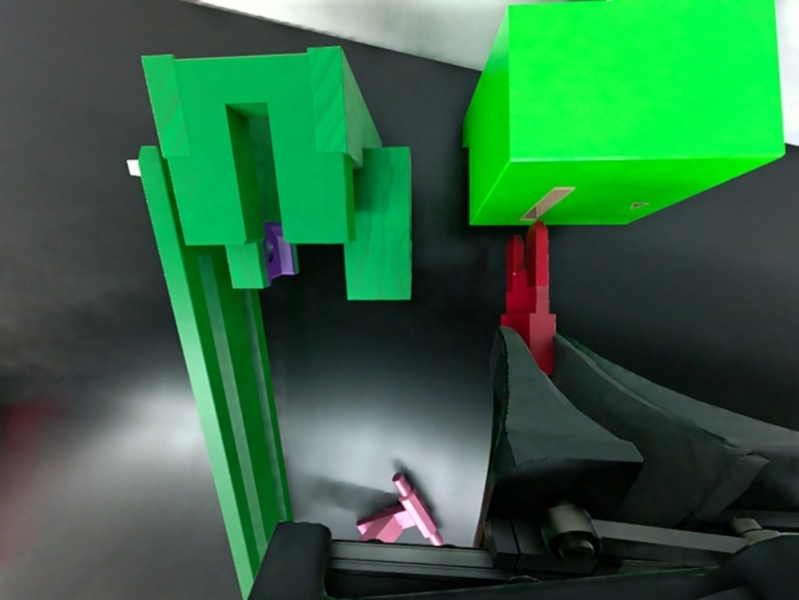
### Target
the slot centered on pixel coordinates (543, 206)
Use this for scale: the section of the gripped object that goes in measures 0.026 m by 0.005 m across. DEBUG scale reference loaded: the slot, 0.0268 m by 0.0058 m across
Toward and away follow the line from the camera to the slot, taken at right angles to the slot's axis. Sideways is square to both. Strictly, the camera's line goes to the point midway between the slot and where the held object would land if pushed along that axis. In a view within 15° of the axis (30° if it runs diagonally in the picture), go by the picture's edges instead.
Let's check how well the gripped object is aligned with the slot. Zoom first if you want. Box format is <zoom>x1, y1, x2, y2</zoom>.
<zoom>410, 110, 660, 360</zoom>
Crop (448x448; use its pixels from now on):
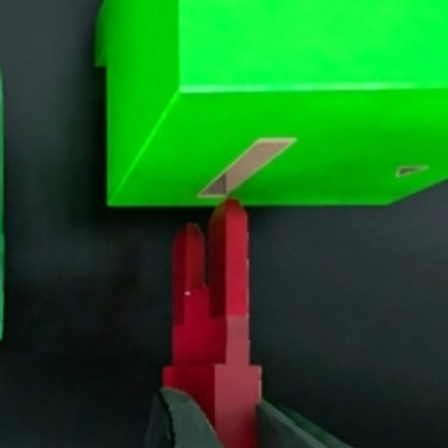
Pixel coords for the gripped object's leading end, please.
(206, 214)
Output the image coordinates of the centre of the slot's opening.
(239, 171)
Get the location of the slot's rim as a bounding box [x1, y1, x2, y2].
[199, 142, 291, 194]
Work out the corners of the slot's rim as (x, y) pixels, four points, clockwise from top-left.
(199, 194), (257, 142), (291, 142), (225, 194)
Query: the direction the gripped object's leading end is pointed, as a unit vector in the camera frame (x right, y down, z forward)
[0.02, -1.00, 0.07]
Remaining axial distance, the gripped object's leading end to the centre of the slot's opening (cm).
0.31 cm
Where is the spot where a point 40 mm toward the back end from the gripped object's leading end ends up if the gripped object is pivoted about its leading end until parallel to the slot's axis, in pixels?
(208, 383)
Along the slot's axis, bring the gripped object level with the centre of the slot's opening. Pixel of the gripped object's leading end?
(205, 201)
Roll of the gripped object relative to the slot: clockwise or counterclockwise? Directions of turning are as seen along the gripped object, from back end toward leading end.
clockwise
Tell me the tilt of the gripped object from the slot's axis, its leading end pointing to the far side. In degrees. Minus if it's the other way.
1
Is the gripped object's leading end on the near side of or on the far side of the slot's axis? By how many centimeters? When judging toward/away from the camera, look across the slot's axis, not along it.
far side, 1.72 cm
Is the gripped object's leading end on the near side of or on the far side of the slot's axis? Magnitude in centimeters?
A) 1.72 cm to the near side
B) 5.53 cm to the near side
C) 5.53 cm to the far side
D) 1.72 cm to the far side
D
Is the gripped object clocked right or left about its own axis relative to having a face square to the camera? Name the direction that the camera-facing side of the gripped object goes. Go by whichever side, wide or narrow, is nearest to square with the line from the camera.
right
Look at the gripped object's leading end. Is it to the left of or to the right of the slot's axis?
left
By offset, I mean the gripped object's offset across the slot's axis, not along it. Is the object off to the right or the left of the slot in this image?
The left
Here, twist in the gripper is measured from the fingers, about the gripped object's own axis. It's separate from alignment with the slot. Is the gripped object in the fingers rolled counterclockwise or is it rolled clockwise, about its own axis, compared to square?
clockwise
